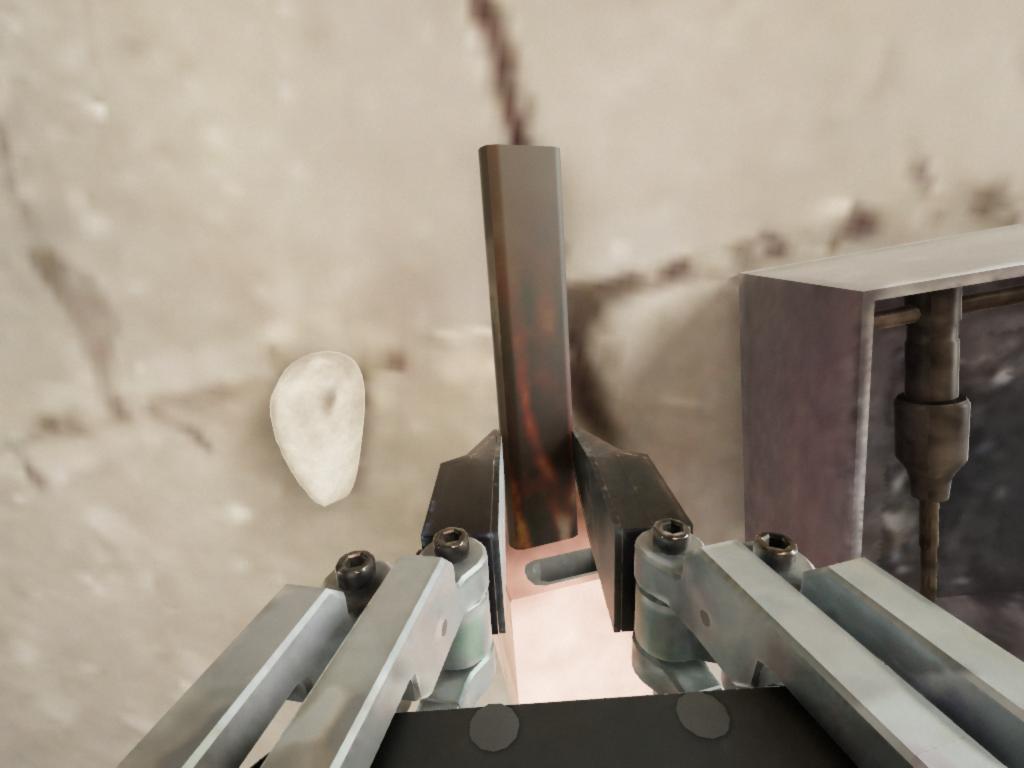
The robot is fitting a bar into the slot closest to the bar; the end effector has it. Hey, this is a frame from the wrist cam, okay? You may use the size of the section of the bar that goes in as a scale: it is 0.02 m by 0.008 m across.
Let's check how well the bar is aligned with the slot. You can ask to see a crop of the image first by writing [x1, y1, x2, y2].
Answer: [360, 260, 790, 690]
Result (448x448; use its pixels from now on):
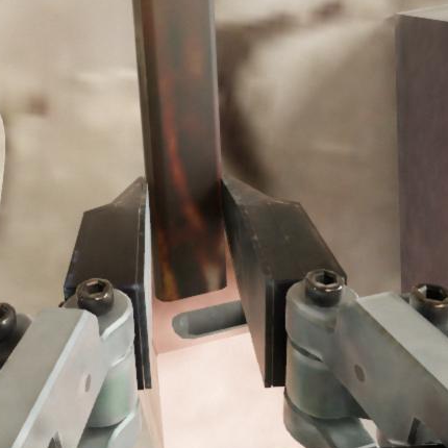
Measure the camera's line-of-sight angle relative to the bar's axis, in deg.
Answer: 61
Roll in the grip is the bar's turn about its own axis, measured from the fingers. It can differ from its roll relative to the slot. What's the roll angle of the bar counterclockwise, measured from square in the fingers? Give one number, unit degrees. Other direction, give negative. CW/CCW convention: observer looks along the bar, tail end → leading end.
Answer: +19
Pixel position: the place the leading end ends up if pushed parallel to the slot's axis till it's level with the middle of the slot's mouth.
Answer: [191, 303]
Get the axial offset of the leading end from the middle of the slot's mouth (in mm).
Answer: 4.5
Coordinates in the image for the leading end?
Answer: [190, 288]
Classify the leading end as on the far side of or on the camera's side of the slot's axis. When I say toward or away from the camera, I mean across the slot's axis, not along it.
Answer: Far side
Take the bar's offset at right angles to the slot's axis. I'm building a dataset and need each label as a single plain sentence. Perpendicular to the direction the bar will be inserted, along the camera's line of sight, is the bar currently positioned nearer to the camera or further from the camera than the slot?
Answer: It is positioned further from the camera.
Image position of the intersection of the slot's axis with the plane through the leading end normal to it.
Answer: [219, 302]
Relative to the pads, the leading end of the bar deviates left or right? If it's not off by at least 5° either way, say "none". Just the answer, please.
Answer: none
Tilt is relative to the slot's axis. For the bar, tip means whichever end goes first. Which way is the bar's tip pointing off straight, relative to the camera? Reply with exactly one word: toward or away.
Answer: toward
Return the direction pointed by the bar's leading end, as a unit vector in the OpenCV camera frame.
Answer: [0.07, 0.98, 0.20]
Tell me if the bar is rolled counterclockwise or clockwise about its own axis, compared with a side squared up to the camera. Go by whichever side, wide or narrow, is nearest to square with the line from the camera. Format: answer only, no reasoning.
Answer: Counterclockwise
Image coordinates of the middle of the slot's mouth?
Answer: [220, 317]
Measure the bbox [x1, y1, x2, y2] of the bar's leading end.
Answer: [154, 276, 226, 302]
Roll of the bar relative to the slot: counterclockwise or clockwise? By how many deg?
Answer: 6° counterclockwise
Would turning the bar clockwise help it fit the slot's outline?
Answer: Yes.
